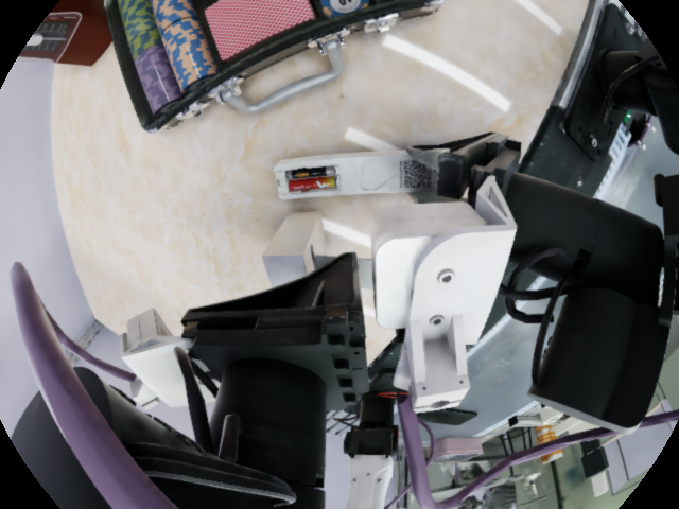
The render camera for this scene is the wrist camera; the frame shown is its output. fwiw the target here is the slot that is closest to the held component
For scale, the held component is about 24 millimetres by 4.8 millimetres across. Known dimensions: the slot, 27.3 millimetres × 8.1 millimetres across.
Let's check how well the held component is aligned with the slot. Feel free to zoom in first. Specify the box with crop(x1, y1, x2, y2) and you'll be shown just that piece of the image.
crop(280, 210, 410, 340)
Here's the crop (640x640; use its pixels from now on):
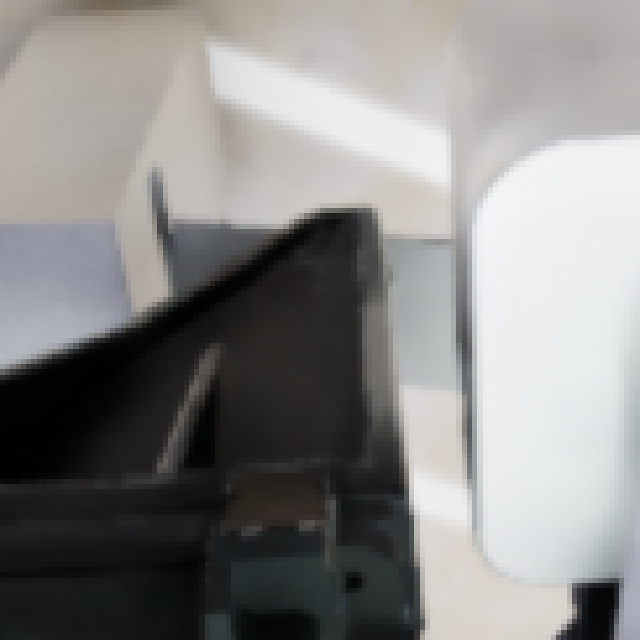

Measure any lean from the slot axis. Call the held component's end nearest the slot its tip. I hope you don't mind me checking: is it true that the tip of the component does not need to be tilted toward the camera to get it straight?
No

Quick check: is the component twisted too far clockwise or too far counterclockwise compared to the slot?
clockwise

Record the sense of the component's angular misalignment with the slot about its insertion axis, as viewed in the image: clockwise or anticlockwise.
clockwise

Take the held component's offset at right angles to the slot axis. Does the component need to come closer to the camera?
No.

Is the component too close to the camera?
Yes.

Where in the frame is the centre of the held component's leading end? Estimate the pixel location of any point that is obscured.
(177, 286)

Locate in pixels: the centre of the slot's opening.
(164, 234)

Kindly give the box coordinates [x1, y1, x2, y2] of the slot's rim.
[148, 158, 180, 307]

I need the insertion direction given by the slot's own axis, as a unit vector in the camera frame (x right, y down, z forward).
[-0.99, 0.03, 0.15]

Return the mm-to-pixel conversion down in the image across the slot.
5.5

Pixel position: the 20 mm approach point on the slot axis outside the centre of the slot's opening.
(274, 231)

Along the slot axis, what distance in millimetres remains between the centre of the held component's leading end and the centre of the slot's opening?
6.0 mm

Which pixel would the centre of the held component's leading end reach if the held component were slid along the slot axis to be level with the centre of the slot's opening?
(142, 286)

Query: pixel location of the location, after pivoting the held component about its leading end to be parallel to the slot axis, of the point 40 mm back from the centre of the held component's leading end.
(417, 281)

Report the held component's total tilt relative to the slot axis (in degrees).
13°
